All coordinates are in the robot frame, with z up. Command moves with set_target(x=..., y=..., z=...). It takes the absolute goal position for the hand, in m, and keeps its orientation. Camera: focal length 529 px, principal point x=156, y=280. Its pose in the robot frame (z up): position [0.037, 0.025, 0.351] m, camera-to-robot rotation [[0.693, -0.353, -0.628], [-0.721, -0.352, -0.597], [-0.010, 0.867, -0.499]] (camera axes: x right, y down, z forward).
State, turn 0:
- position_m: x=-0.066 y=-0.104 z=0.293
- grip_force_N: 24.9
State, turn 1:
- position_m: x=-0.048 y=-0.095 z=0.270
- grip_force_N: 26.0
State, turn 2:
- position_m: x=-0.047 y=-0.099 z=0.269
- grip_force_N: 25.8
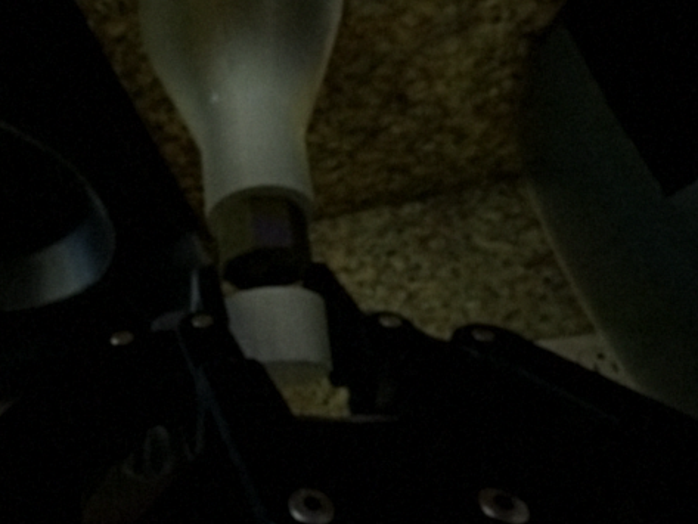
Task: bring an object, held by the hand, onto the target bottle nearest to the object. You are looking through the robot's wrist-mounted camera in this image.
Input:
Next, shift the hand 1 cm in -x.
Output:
set_target(x=-0.057, y=-0.099, z=0.269)
